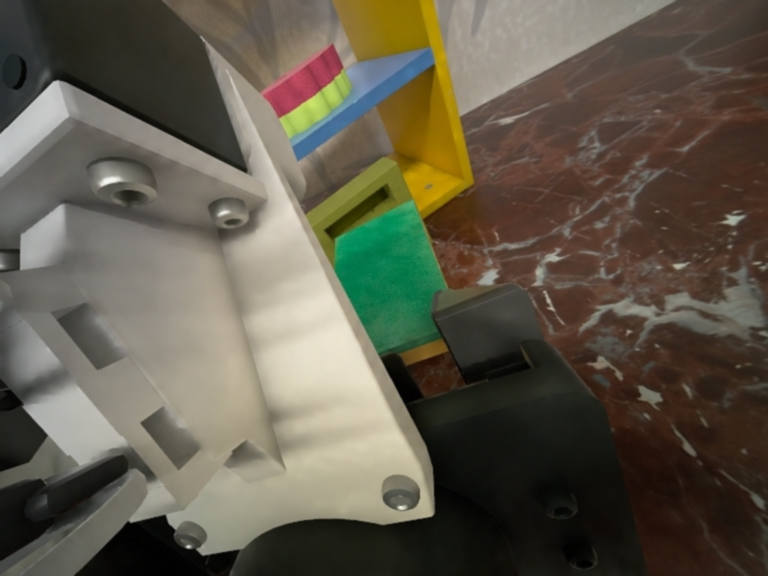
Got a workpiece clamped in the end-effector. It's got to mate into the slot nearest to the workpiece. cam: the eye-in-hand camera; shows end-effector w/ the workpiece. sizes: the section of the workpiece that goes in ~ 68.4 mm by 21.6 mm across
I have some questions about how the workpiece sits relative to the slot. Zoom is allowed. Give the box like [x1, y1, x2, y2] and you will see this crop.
[280, 100, 590, 410]
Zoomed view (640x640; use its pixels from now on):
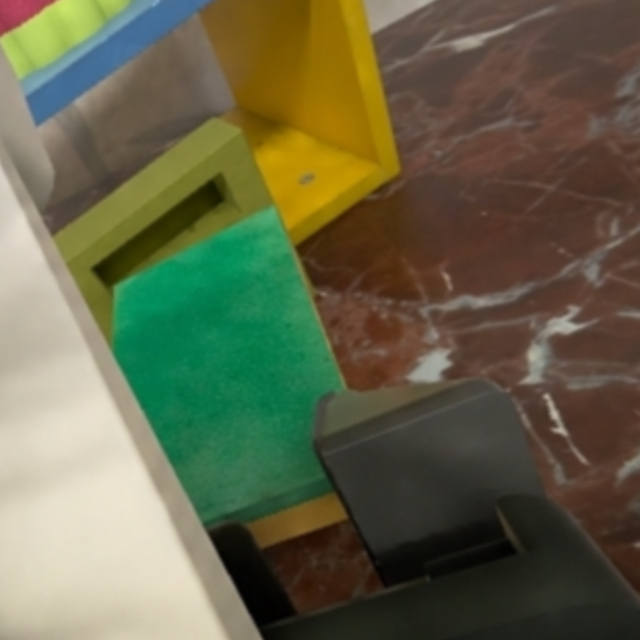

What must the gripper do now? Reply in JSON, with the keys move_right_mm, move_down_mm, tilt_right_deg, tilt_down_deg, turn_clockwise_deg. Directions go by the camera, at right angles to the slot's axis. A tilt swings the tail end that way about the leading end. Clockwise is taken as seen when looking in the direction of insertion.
{"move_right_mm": -2.6, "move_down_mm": 0.7, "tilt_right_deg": 17, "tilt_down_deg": -9, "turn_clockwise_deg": 0}
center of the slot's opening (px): (168, 240)
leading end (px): (203, 266)
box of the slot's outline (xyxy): [89, 170, 242, 306]
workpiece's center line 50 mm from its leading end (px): (219, 351)
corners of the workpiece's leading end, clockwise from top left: (114, 284), (273, 203), (293, 248), (143, 321)
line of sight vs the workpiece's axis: 33°
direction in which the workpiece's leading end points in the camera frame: [-0.11, -0.71, 0.70]
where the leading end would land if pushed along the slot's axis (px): (173, 237)
